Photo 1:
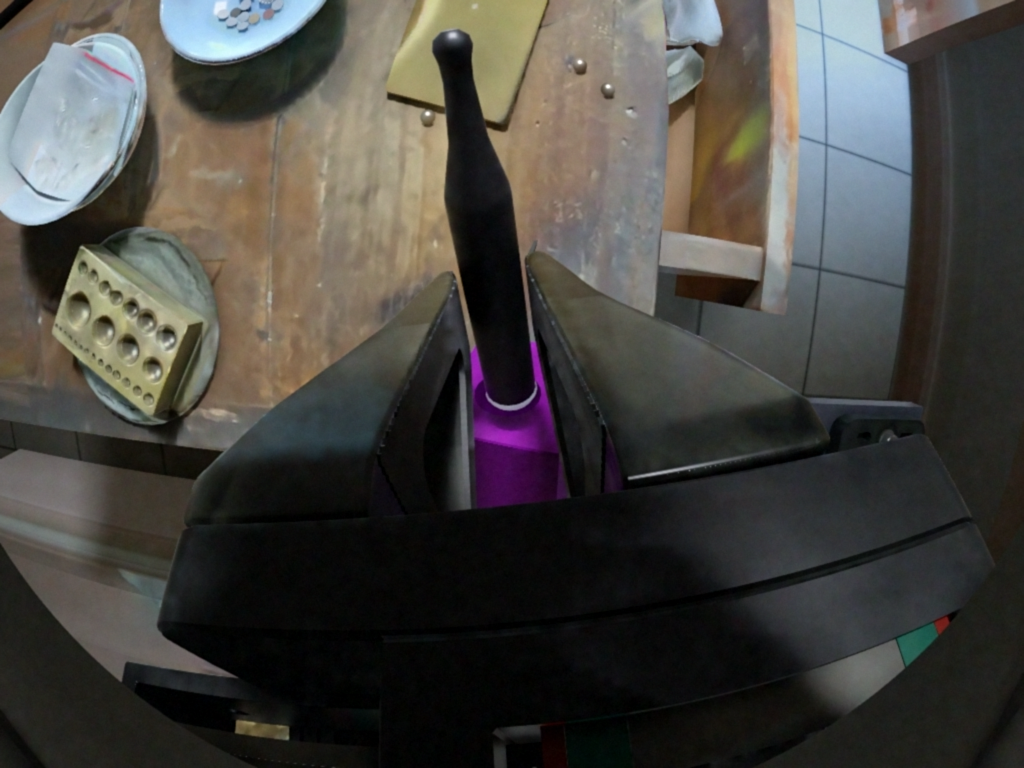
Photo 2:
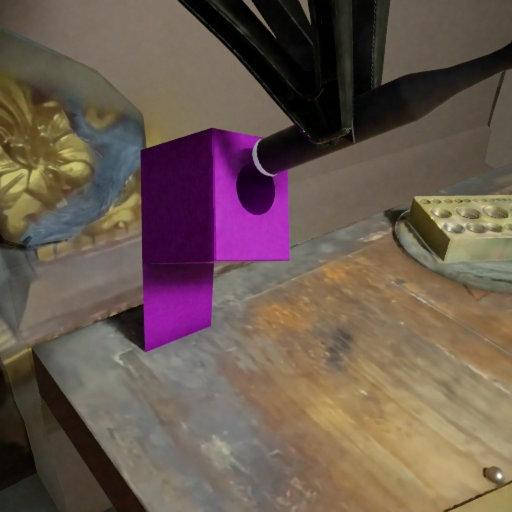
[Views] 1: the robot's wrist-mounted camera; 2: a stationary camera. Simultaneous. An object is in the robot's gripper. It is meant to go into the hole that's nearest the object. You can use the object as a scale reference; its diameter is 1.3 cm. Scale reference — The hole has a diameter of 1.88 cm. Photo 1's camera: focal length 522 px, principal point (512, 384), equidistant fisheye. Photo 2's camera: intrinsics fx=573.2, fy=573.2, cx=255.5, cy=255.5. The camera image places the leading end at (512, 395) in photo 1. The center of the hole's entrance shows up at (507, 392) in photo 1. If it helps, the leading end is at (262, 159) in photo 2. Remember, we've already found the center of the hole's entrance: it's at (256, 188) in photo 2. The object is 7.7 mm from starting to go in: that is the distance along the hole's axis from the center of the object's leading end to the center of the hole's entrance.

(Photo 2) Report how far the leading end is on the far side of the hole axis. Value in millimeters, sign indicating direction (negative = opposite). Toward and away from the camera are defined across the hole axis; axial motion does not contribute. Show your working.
Photo 2: leading end at (262, 159), hole at (256, 188)
Photo 1: leading end at (512, 395), hole at (507, 392)
Let g be the gap along the axis, d the offset away from photo 2's camera, and s the offset downward in photo 2
s ≈ -9.5 mm
In photo 2 it looks 3.7 mm out along the axis: 0.69 g + 0.72 d + 0.02 s = 3.7
In photo 1 it looks 1.1 mm across the axis (right is positive): -1.0 d + 0.08 s = 1.1
Solving: g = 7.6 mm, d = -1.9 mm
So: -1.9

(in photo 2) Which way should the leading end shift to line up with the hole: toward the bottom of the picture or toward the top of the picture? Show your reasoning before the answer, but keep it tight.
Leading end at (262, 159), hole at (256, 188)
Gap along the axis ≈ 7.7 mm
Pushed straight in, it lands at (247, 162)
Its miss has a component of 27.1 px toward the top of the picture
Scale that way ≈ 2.86 px/mm
Offset = 27.1 / 2.86 = 9.5 mm
So: Down

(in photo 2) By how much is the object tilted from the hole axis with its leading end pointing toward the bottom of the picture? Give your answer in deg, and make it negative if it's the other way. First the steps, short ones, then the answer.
Leading end at (262, 159)
50 mm back along its center line: (389, 107)
If it were straight, that would be at (386, 131)
The difference has a component of 24.2 px toward the top of the picture
At about 3.65 px/mm, that's 24.2 / 3.65 = 6.6 mm
Its back end leans asin(6.6 / 50) = 8° that way, so its leading end points toward the bottom of the picture
So: +8

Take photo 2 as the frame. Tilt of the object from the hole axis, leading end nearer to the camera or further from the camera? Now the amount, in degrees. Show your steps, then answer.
Leading end at (262, 159)
50 mm back along its center line: (389, 107)
If it were straight, that would be at (386, 131)
The difference has a component of 8.2 px further from the camera
At about 2.01 px/mm, that's 8.2 / 2.01 = 4.1 mm
Its back end leans asin(4.1 / 50) = 5° that way, so its leading end points nearer to the camera
So: 5° nearer
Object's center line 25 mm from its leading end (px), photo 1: (499, 323)
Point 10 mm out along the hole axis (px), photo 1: (506, 365)
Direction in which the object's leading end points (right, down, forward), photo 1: [0.11, 0.66, 0.74]
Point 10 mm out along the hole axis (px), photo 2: (276, 185)
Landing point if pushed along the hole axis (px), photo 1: (512, 416)

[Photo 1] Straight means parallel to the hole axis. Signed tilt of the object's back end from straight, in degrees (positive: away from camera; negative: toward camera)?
-7°

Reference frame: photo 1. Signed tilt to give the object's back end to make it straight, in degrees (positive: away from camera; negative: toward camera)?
+7°
